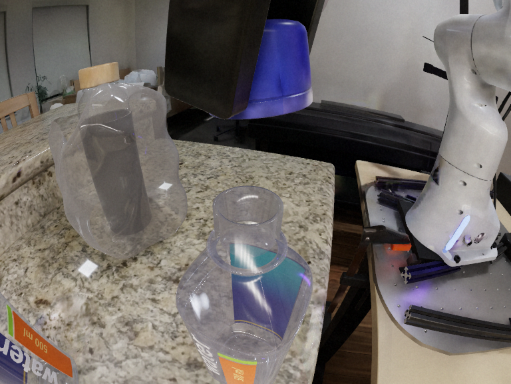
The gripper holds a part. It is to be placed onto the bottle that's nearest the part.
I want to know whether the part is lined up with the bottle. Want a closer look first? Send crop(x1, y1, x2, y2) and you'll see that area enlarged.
crop(160, 50, 380, 270)
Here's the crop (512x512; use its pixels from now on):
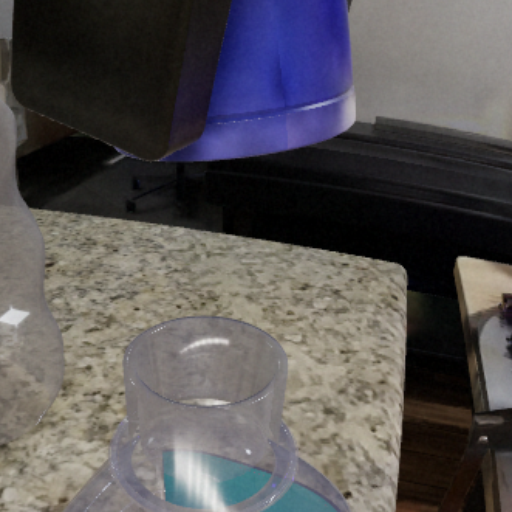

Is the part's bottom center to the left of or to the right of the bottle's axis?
Right

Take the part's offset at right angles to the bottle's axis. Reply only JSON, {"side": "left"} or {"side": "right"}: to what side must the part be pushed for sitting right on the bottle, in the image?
{"side": "left"}

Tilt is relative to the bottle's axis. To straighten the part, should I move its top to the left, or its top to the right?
Top to the right

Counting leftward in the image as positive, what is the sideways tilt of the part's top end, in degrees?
9°

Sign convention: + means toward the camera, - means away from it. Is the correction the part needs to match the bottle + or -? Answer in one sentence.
The correction is +.

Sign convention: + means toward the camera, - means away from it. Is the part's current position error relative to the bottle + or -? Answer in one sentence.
The error is -.

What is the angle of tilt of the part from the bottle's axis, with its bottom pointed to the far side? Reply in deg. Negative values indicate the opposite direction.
2

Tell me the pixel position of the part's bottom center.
(233, 124)

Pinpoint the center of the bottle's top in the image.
(205, 358)

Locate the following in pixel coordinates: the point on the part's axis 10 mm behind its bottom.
(224, 47)

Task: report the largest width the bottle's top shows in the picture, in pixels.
166 px

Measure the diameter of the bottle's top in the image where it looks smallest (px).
98 px

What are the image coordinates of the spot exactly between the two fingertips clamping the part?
(193, 84)

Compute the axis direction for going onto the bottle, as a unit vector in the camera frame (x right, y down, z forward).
[-0.04, 0.84, 0.54]

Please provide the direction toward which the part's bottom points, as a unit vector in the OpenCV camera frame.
[0.12, 0.81, 0.57]

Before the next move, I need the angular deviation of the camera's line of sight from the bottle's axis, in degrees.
54 degrees

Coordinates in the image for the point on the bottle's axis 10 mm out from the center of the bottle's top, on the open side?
(206, 301)

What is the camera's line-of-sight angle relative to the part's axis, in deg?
76 degrees

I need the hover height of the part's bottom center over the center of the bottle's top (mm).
35.0 mm

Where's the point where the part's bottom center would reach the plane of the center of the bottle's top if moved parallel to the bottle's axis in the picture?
(223, 352)

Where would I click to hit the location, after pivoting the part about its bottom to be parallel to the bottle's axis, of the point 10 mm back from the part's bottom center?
(236, 46)
